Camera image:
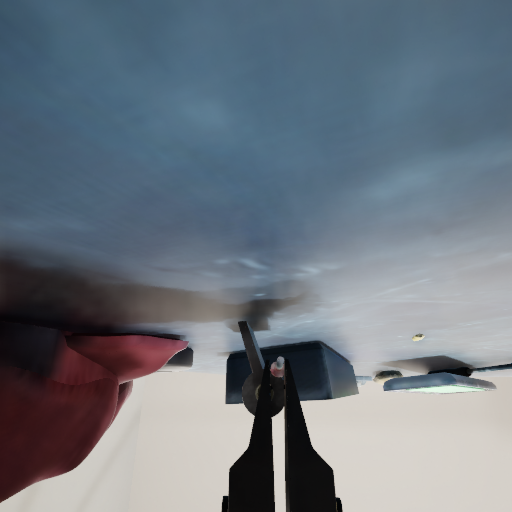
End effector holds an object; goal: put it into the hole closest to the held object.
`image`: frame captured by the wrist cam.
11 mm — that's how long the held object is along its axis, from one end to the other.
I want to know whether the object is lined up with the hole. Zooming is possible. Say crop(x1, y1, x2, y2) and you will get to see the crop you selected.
crop(220, 290, 340, 410)
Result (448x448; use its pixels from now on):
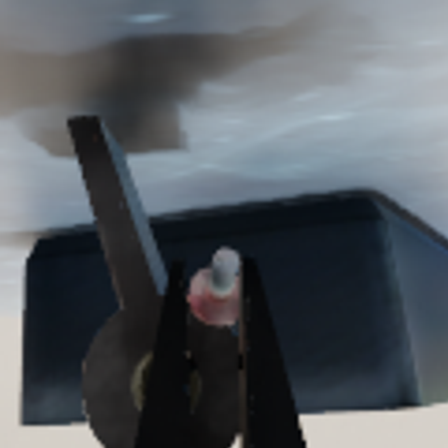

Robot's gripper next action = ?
Tilt the object's tail end 8 degrees left and 18 degrees down in the image, pivoting on its leading end. Shift the object 5.4 mm left and 7.8 mm down in the image. Then guide it straight in.
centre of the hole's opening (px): (165, 385)
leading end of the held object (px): (216, 301)
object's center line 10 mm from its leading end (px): (225, 263)
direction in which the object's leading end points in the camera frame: [-0.04, 0.64, 0.77]

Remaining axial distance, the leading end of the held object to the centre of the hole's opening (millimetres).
Hard to tell when looking along the axis: roughly 0 to 9 mm. A look from the side would settle it.
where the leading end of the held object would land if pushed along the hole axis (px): (217, 303)
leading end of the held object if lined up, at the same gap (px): (163, 385)
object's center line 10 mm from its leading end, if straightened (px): (212, 296)
